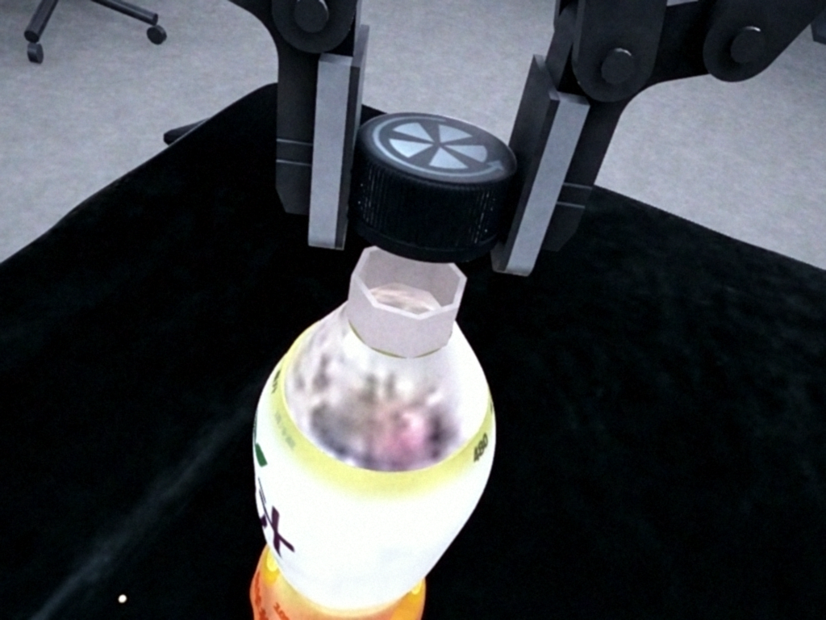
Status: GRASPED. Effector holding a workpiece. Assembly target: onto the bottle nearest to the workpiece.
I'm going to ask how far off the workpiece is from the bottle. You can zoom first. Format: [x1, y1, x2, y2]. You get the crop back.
[310, 70, 590, 350]
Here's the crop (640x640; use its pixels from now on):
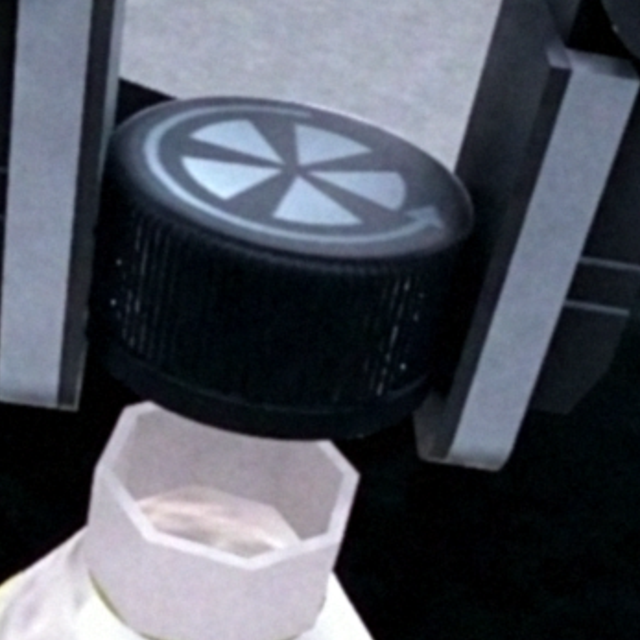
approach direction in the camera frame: [-0.17, 0.70, 0.70]
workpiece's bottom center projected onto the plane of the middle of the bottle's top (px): (229, 473)
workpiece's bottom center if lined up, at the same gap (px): (260, 336)
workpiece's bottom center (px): (260, 338)
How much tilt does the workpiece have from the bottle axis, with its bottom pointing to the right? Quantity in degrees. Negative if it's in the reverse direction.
1
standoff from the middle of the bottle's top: 16 mm
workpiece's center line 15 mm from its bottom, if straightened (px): (292, 192)
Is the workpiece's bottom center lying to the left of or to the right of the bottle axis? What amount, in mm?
0 mm
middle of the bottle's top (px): (229, 472)
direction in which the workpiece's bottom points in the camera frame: [-0.17, 0.77, 0.62]
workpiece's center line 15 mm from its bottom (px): (291, 182)
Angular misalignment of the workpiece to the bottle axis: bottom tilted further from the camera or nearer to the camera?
nearer
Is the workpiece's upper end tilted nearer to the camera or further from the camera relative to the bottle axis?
further
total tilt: 6 degrees
